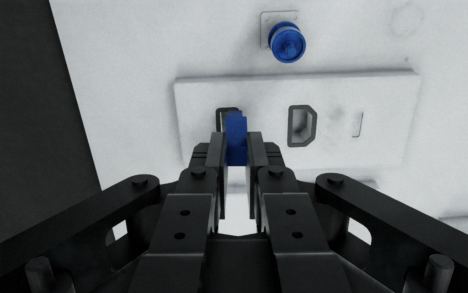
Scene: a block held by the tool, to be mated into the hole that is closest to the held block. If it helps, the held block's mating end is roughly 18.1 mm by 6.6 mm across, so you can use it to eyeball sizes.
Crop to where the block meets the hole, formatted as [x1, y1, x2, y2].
[170, 80, 290, 200]
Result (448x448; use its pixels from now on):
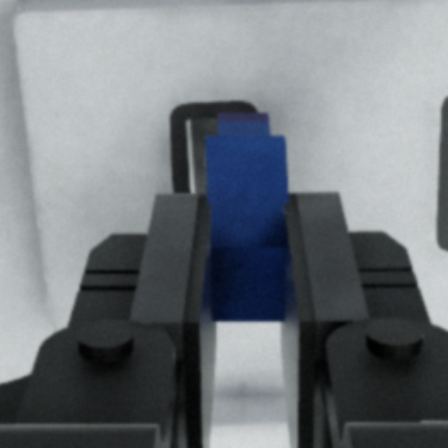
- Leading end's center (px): (242, 175)
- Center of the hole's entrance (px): (217, 184)
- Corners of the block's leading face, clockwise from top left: (216, 112), (268, 111), (267, 235), (218, 236)
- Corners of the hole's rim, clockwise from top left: (185, 118), (242, 116), (248, 246), (193, 248)
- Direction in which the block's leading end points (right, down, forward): [-0.02, -0.50, 0.87]
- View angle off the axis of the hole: 27°
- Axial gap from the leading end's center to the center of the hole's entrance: 5 mm
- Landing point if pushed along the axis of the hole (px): (242, 157)
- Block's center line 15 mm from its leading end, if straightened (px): (244, 232)
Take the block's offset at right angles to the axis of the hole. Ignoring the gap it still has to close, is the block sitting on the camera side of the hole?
Yes
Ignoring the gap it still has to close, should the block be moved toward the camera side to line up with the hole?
No
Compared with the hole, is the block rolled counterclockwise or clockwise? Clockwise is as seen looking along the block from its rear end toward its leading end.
Clockwise
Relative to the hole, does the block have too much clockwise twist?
Yes.
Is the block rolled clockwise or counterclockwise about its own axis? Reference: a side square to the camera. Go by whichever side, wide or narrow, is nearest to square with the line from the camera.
Clockwise
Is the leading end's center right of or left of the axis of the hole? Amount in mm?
3 mm right
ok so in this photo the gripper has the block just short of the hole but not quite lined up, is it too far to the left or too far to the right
too far to the right
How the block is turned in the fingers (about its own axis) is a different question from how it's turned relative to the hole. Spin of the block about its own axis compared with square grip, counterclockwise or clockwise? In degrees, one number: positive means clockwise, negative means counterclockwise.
0
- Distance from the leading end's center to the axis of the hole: 5 mm
